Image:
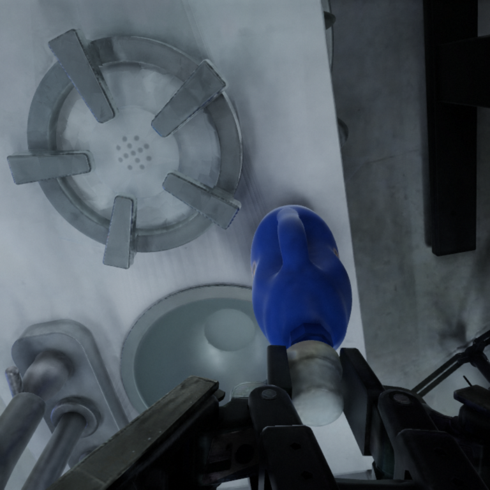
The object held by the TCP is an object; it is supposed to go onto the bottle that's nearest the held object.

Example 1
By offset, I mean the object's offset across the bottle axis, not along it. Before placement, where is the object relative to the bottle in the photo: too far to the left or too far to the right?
It's too far to the left.
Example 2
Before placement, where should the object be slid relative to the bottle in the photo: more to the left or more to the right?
It should be slid more to the right.
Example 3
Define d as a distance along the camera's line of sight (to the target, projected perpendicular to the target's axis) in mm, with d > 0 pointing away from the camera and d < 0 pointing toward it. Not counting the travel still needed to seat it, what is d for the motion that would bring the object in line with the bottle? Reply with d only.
4
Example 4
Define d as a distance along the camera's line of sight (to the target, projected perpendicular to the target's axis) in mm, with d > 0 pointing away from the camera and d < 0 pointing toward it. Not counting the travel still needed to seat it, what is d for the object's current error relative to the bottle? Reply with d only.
-4
